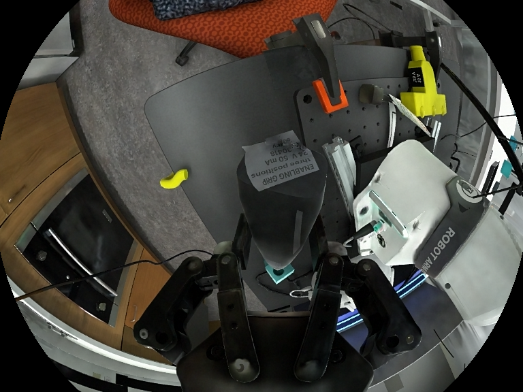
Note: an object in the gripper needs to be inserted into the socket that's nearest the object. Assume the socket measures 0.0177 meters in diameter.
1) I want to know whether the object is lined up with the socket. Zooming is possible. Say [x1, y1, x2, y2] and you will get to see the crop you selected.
[220, 220, 320, 320]
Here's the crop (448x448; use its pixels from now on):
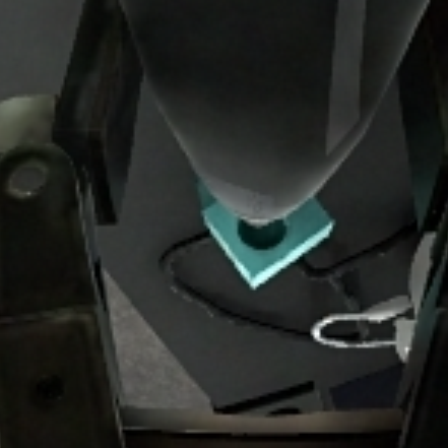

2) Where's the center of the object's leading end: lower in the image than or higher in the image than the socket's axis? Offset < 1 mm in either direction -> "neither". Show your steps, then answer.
Leading end at (257, 212), socket at (261, 225)
Gap along the axis ≈ 9.6 mm
Pushed straight in, it lands at (257, 217)
Its miss has a component of 7.5 px toward the top of the picture
Scale that way ≈ 2.82 px/mm
Offset = 7.5 / 2.82 = 2.7 mm
=> higher

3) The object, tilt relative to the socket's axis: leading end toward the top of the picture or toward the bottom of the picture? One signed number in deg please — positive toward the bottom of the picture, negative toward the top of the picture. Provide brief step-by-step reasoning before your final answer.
Leading end at (257, 212)
50 mm back along its center line: (260, 173)
If it were straight, that would be at (257, 177)
The difference has a component of 3.8 px toward the top of the picture
At about 3.48 px/mm, that's 3.8 / 3.48 = 1.1 mm
Its tail end leans asin(1.1 / 50) = 1° that way, so its leading end points toward the bottom of the picture
=> 1

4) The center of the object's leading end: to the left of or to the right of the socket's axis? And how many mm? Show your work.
Leading end at (257, 212), socket at (261, 225)
Gap along the axis ≈ 9.6 mm
Pushed straight in, it lands at (257, 217)
Its miss has a component of 3.9 px left
Scale that way ≈ 2.94 px/mm
Offset = 3.9 / 2.94 = 1.3 mm
=> 1.3 mm left

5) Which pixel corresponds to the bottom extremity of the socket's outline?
(262, 250)

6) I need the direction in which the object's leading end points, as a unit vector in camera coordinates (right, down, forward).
[0.06, 0.57, 0.82]

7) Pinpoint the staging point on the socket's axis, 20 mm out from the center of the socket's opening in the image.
(262, 214)

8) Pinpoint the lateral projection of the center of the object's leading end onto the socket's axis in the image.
(262, 220)
